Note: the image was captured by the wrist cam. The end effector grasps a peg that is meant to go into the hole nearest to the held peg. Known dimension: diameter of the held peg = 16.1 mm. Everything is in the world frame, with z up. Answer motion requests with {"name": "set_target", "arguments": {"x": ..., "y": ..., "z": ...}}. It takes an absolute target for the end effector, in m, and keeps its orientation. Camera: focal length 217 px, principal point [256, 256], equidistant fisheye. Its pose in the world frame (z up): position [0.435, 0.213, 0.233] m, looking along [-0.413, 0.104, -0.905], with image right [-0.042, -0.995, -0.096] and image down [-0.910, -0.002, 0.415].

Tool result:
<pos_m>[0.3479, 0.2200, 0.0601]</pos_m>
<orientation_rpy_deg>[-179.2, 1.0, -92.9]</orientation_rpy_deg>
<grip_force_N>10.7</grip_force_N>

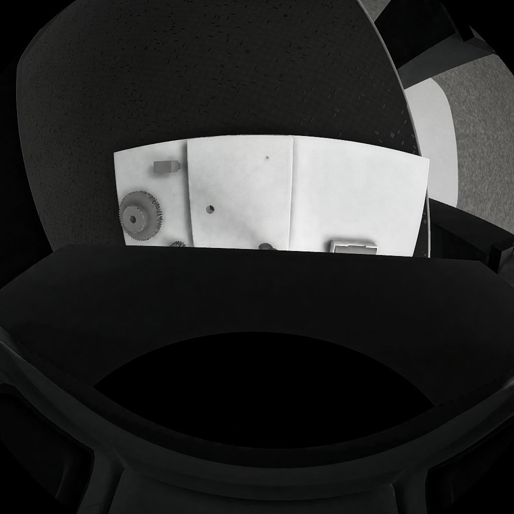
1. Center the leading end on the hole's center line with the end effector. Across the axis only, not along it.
{"name": "set_target", "arguments": {"x": 0.3512, "y": 0.2276, "z": 0.0601}}
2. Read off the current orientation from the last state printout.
[-179.2, 1.0, -92.9]
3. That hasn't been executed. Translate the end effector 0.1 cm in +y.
{"name": "set_target", "arguments": {"x": 0.3479, "y": 0.2210, "z": 0.0601}}
